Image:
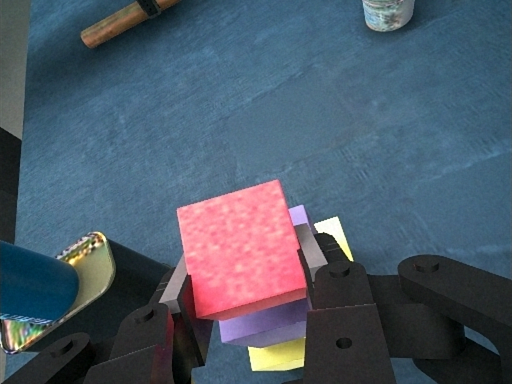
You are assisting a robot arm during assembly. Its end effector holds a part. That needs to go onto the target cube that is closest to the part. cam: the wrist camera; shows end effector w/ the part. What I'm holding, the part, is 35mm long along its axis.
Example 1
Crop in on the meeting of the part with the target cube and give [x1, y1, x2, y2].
[120, 124, 380, 384]
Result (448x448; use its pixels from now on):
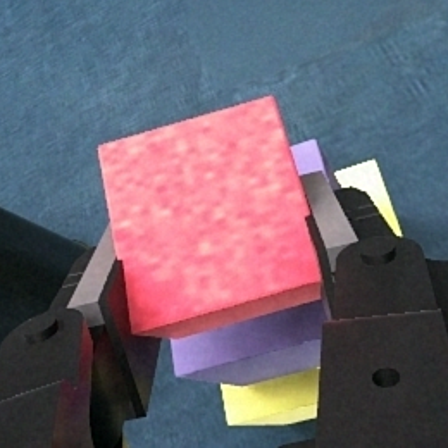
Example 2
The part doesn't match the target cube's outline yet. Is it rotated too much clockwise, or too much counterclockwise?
It's rotated too much counterclockwise.
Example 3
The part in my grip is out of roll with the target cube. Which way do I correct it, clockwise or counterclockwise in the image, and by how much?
Clockwise, by 2°.
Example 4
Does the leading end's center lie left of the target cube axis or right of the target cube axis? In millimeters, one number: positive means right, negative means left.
1.3
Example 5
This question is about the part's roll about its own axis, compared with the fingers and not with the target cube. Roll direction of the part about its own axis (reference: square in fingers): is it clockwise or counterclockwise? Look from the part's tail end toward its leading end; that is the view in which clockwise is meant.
Counterclockwise
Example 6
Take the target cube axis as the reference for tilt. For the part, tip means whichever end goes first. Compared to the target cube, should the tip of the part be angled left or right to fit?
Right.
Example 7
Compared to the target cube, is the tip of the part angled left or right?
Left.
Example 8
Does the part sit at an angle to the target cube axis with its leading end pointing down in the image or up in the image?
Up
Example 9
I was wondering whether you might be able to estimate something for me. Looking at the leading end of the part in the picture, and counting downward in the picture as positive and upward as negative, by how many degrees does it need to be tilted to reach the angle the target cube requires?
+6°
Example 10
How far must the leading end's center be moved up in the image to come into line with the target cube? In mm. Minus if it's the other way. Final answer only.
1.9
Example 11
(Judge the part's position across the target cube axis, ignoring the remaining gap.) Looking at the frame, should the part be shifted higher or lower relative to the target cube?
Higher
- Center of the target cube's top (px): (248, 251)
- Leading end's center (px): (231, 241)
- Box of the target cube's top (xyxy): [150, 136, 373, 378]
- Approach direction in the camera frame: [0.33, 0.44, 0.84]
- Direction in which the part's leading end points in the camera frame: [0.13, 0.37, 0.92]
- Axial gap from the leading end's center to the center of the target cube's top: 16.4 mm
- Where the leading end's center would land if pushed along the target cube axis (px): (253, 258)
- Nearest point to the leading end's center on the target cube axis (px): (226, 234)
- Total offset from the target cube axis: 2.3 mm
